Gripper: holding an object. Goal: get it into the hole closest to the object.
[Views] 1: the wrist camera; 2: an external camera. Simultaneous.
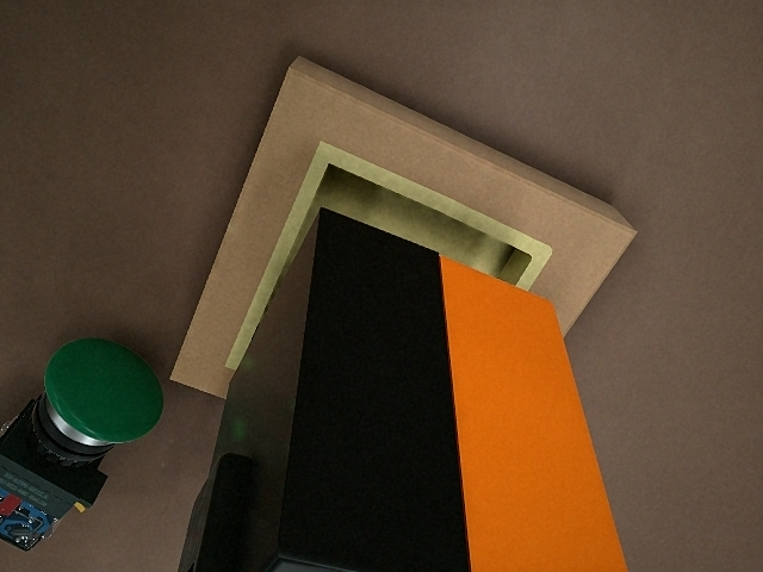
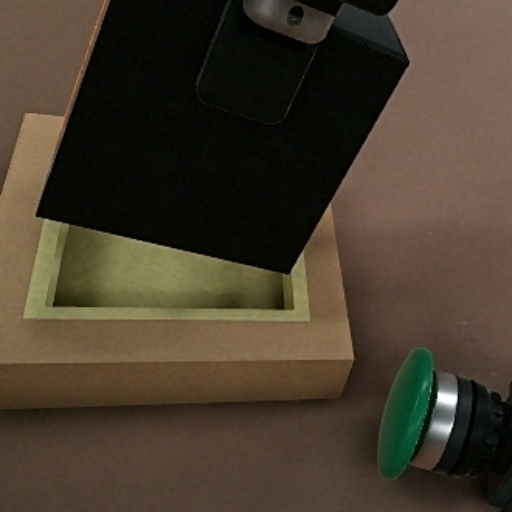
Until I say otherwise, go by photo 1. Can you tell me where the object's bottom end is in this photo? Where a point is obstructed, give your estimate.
[380, 340]
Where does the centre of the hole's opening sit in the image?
[382, 309]
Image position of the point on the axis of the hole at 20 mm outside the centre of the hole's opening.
[382, 345]
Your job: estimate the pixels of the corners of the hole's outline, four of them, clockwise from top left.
[329, 162], [535, 254], [425, 428], [242, 360]
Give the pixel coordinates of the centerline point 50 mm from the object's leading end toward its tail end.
[379, 515]
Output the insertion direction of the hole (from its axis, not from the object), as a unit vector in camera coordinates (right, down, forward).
[0.00, -0.46, 0.89]
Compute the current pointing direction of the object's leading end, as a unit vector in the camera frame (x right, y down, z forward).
[0.00, -0.68, 0.73]
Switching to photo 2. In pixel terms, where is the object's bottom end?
[176, 183]
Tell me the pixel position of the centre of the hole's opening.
[181, 231]
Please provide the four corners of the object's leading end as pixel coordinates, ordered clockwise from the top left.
[70, 96], [275, 159], [288, 276], [34, 218]
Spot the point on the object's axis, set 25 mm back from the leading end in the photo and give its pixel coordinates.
[204, 120]
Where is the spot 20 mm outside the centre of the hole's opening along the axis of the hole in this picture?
[185, 187]
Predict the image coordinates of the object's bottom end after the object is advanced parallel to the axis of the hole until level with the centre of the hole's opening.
[171, 235]
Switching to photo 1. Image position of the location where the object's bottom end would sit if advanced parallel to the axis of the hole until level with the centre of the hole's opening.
[380, 299]
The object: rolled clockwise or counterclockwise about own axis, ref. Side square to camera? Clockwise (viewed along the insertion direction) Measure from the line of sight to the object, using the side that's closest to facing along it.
Clockwise
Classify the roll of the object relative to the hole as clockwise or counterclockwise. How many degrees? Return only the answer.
Clockwise, 1.1°
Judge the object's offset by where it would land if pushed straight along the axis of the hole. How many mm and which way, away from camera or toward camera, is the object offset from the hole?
3.5 mm toward the camera.
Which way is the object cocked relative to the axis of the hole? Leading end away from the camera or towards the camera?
Towards
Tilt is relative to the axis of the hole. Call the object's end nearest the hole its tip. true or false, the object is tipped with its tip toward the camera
true
